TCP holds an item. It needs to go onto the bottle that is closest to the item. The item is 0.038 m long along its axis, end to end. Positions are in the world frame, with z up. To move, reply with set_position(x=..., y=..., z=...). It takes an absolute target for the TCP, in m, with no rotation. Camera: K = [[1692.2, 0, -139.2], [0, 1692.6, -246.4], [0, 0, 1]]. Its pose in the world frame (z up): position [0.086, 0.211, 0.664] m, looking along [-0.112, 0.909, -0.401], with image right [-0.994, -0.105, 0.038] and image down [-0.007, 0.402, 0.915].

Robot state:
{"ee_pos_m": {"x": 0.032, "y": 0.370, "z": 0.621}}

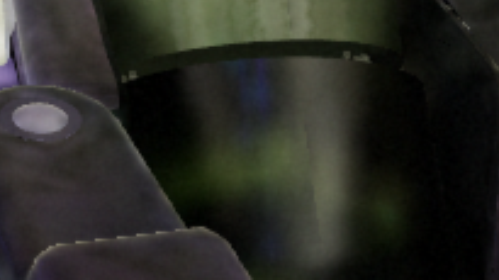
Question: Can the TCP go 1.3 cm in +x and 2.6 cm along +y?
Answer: set_position(x=0.045, y=0.396, z=0.621)
